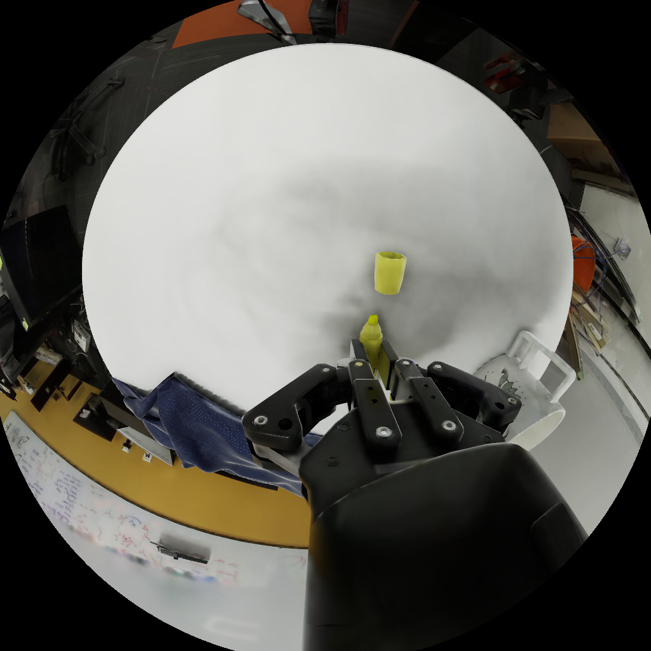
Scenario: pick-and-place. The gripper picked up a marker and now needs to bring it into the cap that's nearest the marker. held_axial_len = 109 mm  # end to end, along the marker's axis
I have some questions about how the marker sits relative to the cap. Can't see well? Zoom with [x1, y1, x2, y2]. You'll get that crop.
[330, 280, 430, 380]
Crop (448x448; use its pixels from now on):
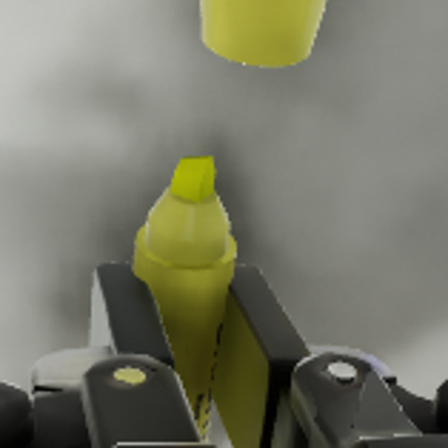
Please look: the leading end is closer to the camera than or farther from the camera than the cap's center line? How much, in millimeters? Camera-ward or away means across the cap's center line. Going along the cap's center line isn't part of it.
closer, 6.0 mm
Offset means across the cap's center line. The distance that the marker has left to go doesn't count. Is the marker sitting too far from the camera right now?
No
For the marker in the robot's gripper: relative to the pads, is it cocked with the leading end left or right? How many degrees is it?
left, 0.3 degrees
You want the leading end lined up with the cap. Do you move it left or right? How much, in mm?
right, 6.1 mm
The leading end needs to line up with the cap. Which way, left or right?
right
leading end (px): (199, 152)
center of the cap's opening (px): (256, 43)
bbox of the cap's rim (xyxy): [206, 23, 305, 65]
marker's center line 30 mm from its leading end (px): (179, 316)
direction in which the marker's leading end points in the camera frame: [0.00, -0.87, -0.50]
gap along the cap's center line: 16.3 mm
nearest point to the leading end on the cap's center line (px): (242, 139)
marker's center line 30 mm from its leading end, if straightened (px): (177, 308)
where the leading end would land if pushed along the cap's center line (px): (211, 54)
